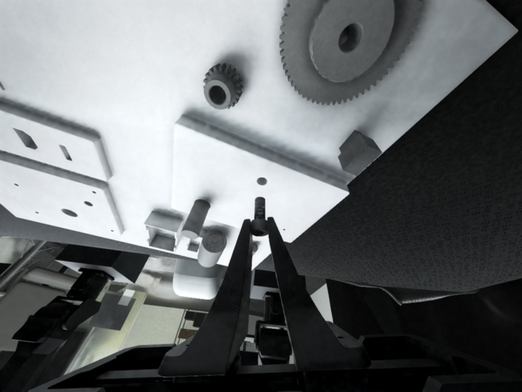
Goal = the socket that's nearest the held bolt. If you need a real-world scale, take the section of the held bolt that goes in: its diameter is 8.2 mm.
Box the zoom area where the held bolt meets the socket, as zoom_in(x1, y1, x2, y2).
zoom_in(210, 150, 310, 250)
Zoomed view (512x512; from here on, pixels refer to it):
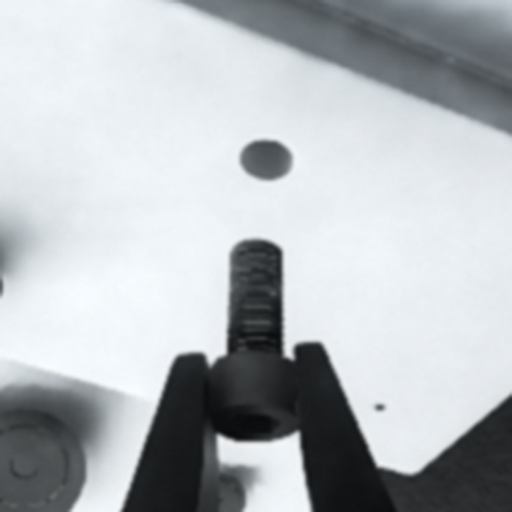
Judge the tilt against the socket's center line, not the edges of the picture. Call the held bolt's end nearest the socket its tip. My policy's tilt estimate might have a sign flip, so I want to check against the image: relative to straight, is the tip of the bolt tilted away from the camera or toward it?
The tip is tilted toward the camera.
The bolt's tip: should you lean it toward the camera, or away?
away
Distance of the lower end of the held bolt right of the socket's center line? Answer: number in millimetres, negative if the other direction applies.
0.1
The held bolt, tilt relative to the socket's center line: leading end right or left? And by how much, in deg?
left, 4.9°
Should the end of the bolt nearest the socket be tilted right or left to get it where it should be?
right
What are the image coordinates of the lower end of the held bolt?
[256, 252]
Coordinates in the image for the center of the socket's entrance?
[266, 160]
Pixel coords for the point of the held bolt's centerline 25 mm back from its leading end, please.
[254, 402]
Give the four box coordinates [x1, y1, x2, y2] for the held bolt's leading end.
[230, 236, 283, 267]
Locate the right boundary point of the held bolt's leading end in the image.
[283, 253]
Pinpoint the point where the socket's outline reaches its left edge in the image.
[240, 157]
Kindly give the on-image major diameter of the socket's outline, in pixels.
53 px
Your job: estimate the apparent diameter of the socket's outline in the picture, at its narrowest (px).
39 px
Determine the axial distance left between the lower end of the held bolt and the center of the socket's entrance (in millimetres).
21.0 mm
